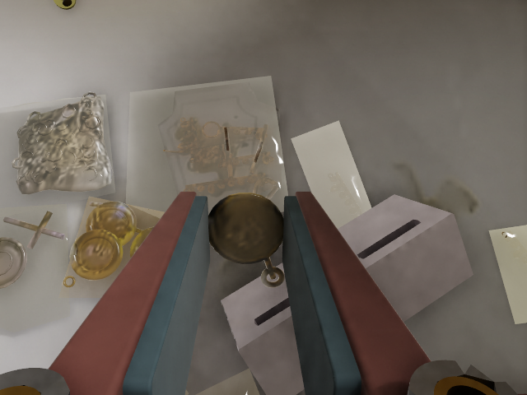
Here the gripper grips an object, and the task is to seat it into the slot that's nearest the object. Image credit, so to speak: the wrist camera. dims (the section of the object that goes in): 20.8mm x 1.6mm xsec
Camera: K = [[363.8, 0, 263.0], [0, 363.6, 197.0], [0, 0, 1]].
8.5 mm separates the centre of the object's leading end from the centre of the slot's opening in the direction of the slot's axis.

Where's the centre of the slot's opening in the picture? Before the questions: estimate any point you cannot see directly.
(287, 302)
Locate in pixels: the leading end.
(277, 286)
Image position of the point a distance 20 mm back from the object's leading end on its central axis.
(247, 231)
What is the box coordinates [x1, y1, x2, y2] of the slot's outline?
[254, 280, 320, 325]
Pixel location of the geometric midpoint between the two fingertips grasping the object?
(246, 232)
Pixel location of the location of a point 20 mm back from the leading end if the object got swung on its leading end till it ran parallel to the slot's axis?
(246, 229)
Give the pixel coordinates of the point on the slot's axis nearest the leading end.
(275, 281)
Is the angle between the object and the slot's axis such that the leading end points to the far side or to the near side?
Far side
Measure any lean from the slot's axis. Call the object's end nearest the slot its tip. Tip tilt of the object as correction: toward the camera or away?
As correction, the tip should be tilted 4° toward the camera.
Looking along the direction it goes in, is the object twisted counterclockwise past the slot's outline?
No.
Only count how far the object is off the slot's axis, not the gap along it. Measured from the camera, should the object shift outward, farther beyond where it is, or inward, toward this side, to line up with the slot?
Outward
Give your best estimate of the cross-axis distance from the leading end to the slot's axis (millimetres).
3 mm
